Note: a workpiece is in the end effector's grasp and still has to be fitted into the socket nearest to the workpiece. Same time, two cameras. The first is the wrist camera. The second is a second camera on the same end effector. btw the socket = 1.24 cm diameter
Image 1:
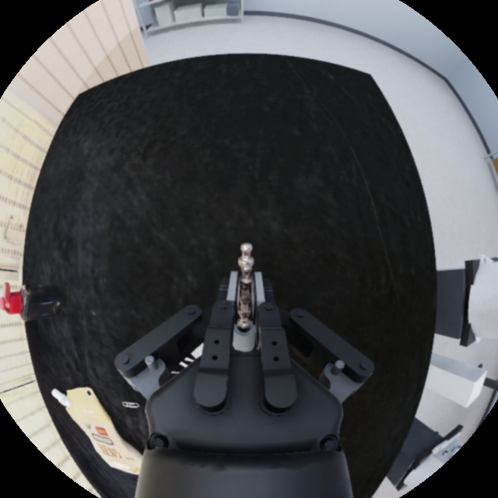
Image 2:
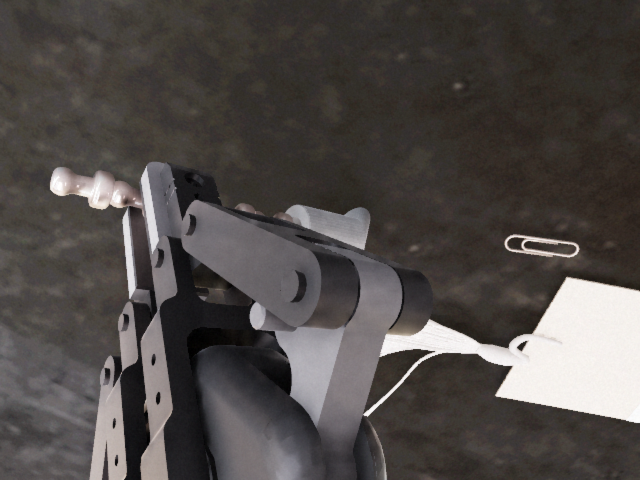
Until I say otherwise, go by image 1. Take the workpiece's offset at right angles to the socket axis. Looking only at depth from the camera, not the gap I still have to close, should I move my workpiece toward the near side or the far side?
Toward the near side.
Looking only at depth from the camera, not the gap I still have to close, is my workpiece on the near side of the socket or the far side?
It's on the far side.
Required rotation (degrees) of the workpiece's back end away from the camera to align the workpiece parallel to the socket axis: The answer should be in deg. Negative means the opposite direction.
-1
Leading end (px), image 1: (243, 324)
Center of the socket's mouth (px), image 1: (244, 327)
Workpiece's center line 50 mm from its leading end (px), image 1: (245, 281)
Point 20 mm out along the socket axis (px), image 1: (244, 312)
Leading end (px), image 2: (286, 229)
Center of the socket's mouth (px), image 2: (292, 232)
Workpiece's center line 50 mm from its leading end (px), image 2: (158, 200)
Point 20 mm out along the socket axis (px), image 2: (246, 223)
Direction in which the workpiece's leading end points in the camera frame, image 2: [0.80, 0.17, 0.57]
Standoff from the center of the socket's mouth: 1.8 mm
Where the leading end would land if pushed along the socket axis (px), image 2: (290, 229)
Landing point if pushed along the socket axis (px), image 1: (243, 325)
